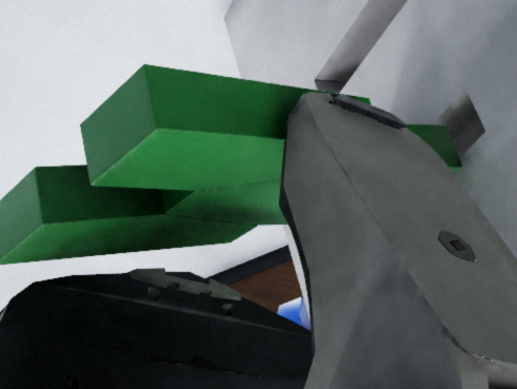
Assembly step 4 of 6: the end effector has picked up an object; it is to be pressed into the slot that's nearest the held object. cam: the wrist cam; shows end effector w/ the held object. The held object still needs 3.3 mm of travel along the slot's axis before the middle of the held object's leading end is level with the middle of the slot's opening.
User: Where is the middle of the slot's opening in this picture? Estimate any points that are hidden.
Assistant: [415, 173]
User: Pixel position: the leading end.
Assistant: [402, 176]
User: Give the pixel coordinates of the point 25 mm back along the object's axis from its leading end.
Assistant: [299, 175]
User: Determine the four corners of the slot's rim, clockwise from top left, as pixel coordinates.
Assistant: [465, 88], [485, 131], [372, 247], [358, 207]
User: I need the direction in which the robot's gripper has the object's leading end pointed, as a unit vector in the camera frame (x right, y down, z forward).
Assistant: [0.68, 0.08, 0.73]
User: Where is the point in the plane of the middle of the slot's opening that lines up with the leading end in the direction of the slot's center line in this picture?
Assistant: [417, 175]
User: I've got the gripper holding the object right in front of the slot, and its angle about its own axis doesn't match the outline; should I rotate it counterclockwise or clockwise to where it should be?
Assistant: Rotate it 9° counterclockwise.
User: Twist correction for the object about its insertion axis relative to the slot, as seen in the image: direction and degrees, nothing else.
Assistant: counterclockwise 9°
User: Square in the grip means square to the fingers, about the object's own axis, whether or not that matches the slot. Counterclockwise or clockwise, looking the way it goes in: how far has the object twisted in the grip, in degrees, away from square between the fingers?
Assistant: clockwise, 9 degrees
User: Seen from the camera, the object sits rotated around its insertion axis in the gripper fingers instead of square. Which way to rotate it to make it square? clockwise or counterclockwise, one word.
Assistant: counterclockwise
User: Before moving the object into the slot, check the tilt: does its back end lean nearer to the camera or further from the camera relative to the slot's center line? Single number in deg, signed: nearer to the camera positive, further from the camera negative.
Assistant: 13
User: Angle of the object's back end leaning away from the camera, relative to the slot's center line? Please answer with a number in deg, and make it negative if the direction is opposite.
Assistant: -13
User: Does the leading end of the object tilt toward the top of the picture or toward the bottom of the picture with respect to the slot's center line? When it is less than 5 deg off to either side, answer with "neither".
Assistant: neither
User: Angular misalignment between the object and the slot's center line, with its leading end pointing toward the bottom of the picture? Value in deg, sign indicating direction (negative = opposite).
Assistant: 1
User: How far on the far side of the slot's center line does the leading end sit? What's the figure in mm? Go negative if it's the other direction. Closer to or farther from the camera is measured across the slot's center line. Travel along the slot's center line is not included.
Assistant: -0.4
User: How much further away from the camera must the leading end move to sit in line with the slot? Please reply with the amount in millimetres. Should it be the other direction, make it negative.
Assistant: 0.4
